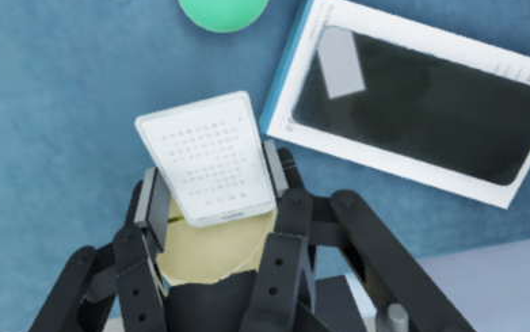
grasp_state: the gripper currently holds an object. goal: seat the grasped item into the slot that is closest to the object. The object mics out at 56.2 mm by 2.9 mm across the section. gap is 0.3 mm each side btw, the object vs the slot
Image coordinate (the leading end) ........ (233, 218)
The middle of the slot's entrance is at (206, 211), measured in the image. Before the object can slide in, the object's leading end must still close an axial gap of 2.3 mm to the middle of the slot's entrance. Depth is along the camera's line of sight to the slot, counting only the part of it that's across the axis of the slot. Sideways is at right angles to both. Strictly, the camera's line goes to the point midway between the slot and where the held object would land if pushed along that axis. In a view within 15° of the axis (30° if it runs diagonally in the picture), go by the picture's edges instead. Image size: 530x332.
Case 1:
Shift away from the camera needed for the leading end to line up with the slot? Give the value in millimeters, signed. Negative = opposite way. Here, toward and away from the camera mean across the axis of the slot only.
18
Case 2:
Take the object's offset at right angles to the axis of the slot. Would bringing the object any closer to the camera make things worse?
Yes
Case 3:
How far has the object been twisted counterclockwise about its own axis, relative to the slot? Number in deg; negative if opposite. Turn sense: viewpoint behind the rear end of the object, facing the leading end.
1
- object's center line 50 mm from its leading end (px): (213, 166)
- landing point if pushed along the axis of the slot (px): (234, 220)
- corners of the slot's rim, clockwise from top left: (167, 219), (247, 198), (248, 202), (166, 223)
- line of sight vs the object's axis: 33 degrees
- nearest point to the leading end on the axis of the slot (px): (205, 209)
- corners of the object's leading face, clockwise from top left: (198, 224), (269, 208), (270, 212), (198, 228)
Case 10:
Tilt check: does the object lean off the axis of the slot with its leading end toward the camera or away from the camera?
away
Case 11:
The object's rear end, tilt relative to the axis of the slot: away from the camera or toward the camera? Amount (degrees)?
toward, 3 degrees
